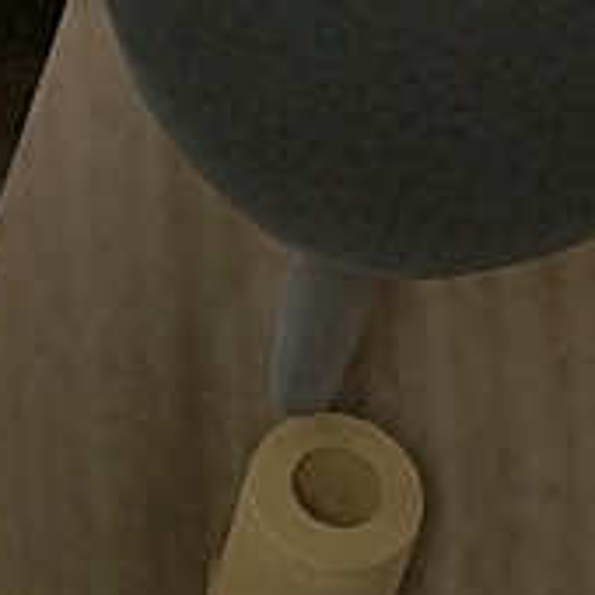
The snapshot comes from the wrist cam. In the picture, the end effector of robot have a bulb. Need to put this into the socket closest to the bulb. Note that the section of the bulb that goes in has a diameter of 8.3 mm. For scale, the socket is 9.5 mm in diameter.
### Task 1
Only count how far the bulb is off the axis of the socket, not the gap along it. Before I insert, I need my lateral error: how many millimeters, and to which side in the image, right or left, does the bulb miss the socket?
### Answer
6.3 mm, left
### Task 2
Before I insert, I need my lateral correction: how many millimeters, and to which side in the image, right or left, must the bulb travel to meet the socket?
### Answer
6.3 mm, right
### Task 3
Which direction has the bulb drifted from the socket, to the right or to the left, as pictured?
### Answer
It has drifted to the left.
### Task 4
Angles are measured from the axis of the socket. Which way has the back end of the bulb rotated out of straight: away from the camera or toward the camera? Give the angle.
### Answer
Toward the camera, 16°
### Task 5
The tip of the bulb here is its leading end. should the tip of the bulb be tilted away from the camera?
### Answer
no
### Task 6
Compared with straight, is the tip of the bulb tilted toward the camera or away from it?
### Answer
The tip is tilted 16° away from the camera.
